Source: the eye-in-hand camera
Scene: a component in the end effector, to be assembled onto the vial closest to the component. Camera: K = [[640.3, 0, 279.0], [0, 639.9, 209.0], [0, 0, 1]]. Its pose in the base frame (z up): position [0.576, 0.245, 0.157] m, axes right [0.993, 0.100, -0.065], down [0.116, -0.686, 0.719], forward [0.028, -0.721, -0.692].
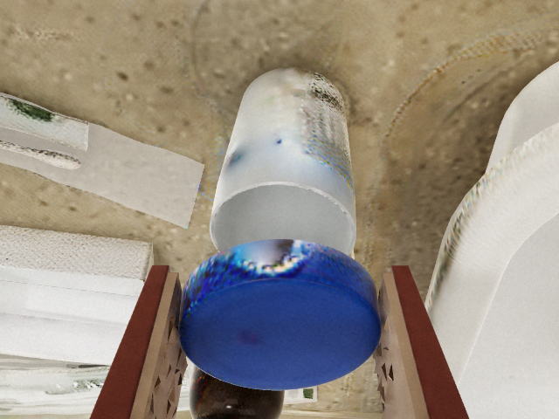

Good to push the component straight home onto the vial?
No. Tilt the component's back end 4.6° left, pivoting on its leading end. Shift the component 9.8 mm away from the camera. Then push it straight on.
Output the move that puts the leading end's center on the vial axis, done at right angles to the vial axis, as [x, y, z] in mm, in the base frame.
[0.0, -9.8, 0.0]
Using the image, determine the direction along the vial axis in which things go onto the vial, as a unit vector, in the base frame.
[0.00, 0.00, -1.00]
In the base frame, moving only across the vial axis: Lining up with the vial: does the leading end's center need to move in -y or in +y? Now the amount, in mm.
-y, 9.8 mm
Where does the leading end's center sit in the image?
x=279, y=302
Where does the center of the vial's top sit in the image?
x=282, y=235
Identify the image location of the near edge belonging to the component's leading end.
x=284, y=237
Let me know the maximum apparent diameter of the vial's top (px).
148 px
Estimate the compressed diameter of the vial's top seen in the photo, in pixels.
97 px
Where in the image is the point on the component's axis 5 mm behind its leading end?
x=279, y=322
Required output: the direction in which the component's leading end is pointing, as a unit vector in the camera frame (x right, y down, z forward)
[-0.02, -0.71, 0.70]
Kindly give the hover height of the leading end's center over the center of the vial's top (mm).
27.0 mm
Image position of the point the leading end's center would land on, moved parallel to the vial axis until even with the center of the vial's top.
x=286, y=208
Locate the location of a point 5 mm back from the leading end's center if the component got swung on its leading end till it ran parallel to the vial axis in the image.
x=277, y=322
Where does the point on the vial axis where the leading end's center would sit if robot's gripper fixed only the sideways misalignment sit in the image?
x=274, y=328
